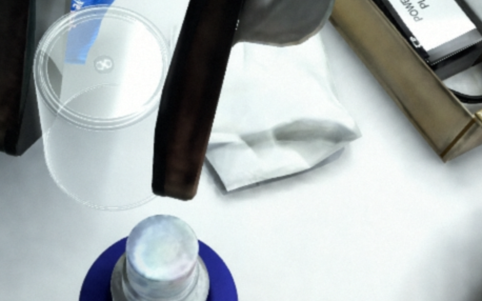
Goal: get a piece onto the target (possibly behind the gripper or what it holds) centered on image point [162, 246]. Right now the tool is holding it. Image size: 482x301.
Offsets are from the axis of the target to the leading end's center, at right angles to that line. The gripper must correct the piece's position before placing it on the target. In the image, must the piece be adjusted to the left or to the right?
To the right
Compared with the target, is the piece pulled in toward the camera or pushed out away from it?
Pushed out
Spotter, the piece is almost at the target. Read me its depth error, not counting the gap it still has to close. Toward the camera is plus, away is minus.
-9.9 mm
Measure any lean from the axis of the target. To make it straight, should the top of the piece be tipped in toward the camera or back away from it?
It should be tipped 8 degrees back away from the camera.
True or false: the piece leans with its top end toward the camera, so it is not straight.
True
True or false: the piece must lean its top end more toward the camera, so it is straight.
False
